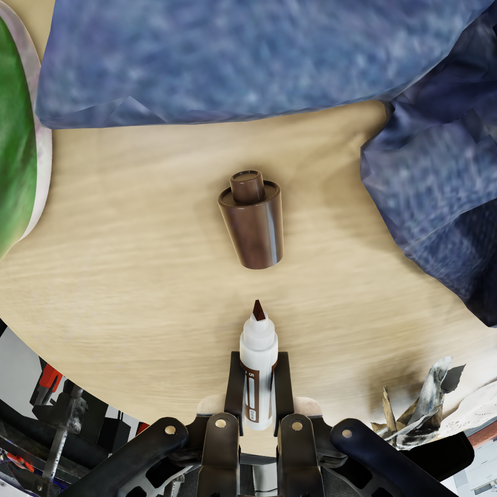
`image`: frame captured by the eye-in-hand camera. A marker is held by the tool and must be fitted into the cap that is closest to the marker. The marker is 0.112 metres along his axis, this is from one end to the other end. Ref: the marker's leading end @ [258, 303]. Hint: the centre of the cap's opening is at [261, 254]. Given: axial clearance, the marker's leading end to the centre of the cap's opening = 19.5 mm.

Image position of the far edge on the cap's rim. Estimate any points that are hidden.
[258, 243]
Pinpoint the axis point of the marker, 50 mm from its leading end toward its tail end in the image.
[258, 372]
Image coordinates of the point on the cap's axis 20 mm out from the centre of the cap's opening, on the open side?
[269, 296]
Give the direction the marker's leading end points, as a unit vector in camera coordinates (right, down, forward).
[0.04, -0.85, -0.53]
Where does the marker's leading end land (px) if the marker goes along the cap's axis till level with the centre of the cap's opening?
[248, 262]
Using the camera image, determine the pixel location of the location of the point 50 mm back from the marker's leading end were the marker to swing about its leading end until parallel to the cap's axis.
[276, 370]
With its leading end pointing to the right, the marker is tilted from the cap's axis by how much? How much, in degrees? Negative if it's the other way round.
10
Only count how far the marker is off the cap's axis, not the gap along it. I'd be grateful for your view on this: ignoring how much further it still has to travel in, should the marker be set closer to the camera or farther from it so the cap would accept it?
farther
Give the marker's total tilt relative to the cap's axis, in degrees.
10 deg
